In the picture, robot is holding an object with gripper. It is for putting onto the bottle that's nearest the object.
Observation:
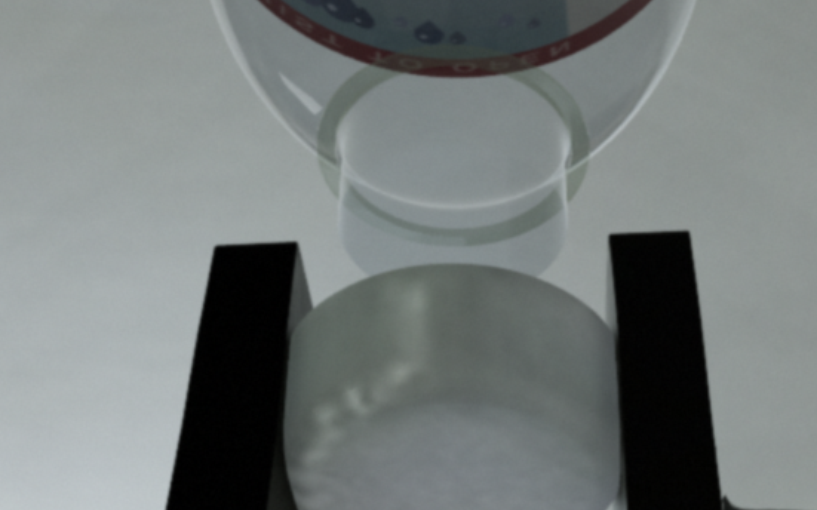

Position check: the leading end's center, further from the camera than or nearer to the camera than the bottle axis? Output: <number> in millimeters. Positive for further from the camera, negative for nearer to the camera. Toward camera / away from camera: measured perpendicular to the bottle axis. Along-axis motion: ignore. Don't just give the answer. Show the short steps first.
Leading end at [454, 372], bottle at [453, 227]
Gap along the axis ≈ 22.5 mm
Pushed straight on, it lands at [456, 183]
Its miss has a component of 44.9 px nearer to the camera
Scale that way ≈ 7.25 px/mm
Offset = 44.9 / 7.25 = 6.2 mm
Answer: -6.2

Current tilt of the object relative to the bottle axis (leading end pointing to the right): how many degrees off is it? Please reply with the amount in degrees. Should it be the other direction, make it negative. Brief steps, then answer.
Leading end at [454, 372]
10 mm back along its center line: [453, 471]
If it were straight, that would be at [453, 472]
The difference has a component of 0.2 px to the left
At about 12.58 px/mm, that's 0.2 / 12.58 = 0.0 mm
Its rear end leans asin(0.0 / 10) = 0° that way
Answer: 0

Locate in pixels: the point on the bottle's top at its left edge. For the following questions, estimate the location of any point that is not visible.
[336, 226]

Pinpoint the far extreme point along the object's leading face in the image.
[453, 468]

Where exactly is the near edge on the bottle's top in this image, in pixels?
[454, 143]

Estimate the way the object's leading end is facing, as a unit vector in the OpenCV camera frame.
[-0.04, -0.76, 0.65]
